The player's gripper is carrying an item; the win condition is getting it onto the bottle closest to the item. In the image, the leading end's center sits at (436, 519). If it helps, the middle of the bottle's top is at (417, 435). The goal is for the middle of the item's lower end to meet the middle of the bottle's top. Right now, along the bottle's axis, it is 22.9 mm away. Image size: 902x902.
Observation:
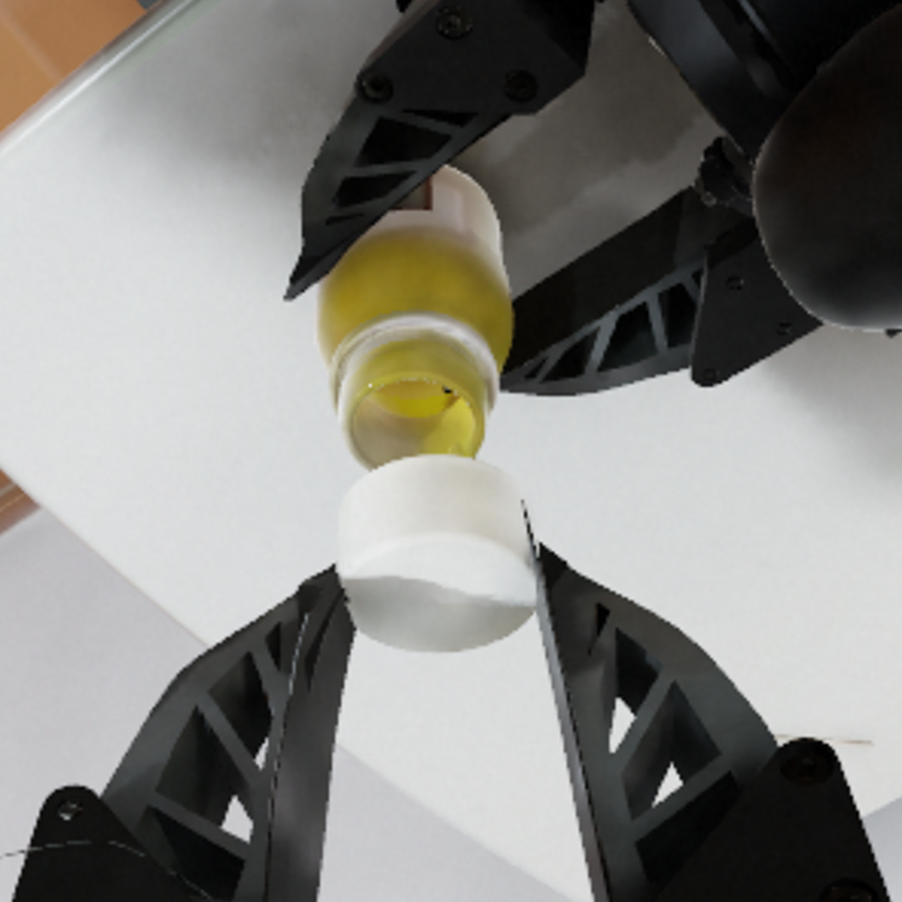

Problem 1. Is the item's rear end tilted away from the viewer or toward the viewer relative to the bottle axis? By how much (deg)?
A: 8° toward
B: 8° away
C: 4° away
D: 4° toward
B
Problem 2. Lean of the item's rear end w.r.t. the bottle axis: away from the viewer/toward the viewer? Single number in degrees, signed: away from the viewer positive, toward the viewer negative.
8
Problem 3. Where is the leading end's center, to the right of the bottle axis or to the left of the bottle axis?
right
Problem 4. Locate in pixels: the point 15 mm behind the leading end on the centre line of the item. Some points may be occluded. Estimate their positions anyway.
(439, 593)
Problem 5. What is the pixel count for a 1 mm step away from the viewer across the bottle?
4.4
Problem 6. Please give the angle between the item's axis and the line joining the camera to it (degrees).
50°
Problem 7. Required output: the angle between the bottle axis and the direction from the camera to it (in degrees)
37°
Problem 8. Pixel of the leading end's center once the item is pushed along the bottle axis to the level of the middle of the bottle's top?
(434, 435)
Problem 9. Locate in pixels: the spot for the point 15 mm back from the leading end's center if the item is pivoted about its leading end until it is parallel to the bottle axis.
(438, 584)
